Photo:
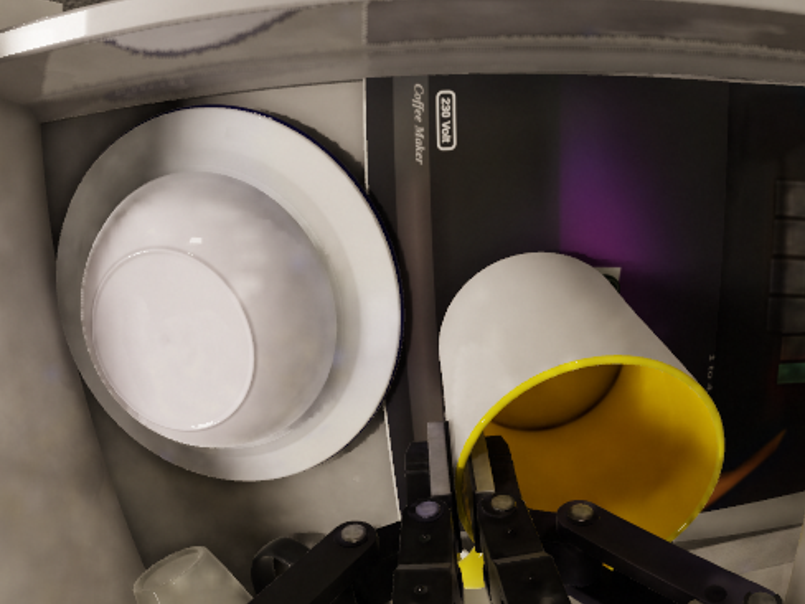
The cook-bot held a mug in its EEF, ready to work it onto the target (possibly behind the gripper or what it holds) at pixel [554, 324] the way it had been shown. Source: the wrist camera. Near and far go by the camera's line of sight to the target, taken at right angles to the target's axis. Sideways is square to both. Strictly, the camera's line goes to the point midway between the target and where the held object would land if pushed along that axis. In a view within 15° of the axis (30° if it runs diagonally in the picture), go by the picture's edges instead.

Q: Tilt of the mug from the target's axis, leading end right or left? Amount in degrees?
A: Left, 1°

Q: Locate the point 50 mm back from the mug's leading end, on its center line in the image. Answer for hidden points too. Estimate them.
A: (561,402)

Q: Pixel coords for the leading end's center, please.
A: (534,342)

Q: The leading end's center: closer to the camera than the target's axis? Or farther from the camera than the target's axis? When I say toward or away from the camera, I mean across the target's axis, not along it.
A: Farther

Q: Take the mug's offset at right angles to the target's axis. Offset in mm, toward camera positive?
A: -1.4 mm

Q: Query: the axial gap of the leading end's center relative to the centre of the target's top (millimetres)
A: 6.1 mm

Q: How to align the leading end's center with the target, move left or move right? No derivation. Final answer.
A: Right

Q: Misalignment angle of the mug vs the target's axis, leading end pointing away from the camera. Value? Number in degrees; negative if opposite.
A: -6

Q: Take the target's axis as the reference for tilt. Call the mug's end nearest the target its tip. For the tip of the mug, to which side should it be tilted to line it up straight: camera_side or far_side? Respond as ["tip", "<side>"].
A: ["tip", "far_side"]

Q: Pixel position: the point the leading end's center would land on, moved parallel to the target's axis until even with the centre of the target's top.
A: (532,337)
